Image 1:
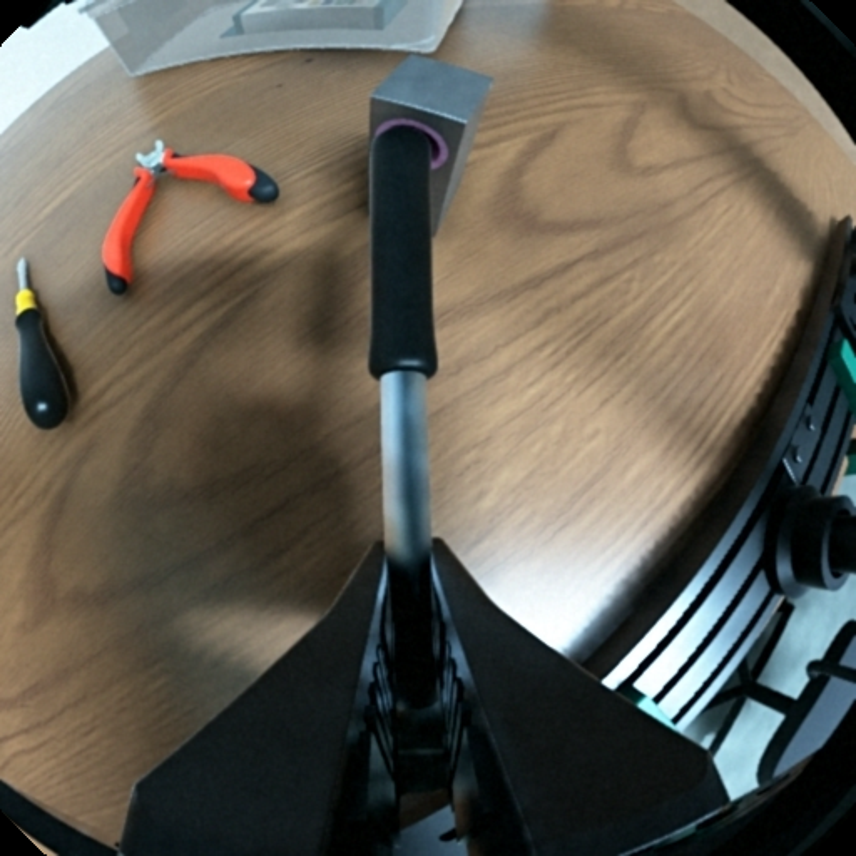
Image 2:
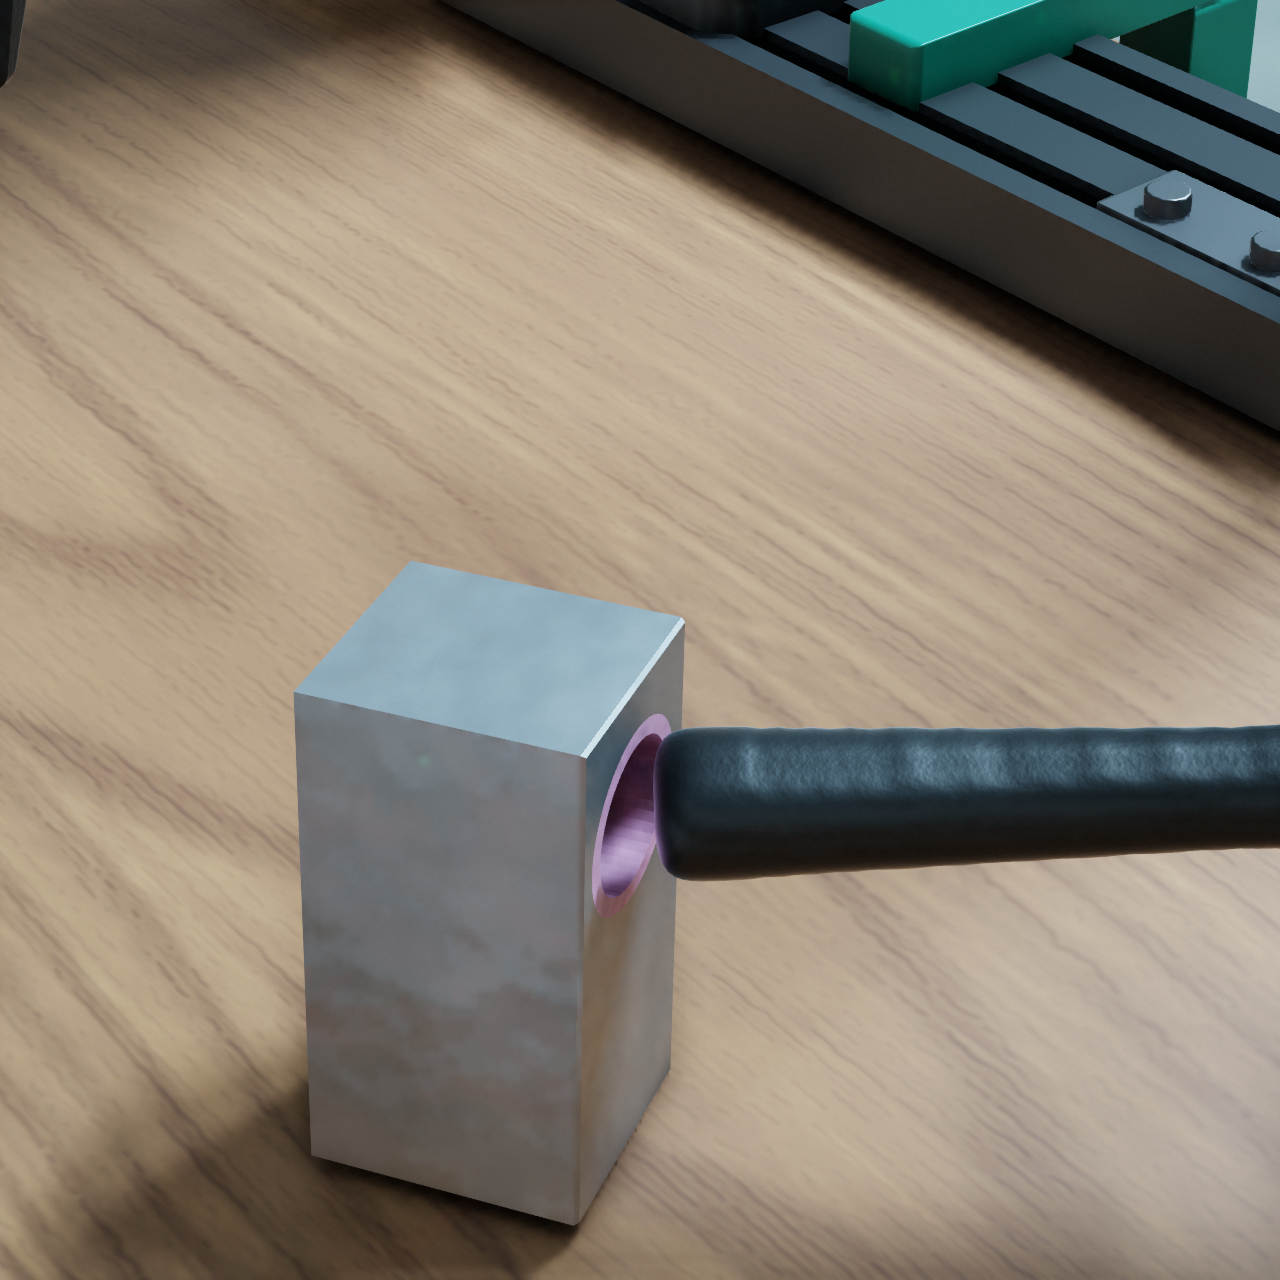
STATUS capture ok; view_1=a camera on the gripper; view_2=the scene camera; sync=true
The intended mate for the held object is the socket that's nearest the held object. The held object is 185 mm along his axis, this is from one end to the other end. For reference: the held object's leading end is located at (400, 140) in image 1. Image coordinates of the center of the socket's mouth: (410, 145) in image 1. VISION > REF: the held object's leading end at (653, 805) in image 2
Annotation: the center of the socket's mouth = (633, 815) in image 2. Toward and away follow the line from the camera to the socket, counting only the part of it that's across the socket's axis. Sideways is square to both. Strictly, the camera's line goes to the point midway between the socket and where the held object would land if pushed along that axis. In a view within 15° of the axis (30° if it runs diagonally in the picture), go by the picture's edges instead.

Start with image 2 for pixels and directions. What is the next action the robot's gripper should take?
Swing the held object's tail end 15 degrees toward the bottom of the picture and 16 degrees to the near side, pivoting on its leading end. Move the held object 1.7 mm toward the bottom of the picture and 4.4 mm to the far side. Then guide it straight in.
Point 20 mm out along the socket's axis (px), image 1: (387, 180)
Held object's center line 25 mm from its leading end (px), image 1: (400, 190)
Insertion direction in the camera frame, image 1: [0.34, -0.92, 0.18]
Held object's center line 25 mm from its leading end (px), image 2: (872, 798)
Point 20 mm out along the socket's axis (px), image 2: (797, 853)
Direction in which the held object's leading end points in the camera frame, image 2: [-1.00, 0.03, 0.00]
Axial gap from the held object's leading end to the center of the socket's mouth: 3.4 mm
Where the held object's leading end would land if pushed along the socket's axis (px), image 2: (626, 798)
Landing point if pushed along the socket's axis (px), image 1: (404, 135)
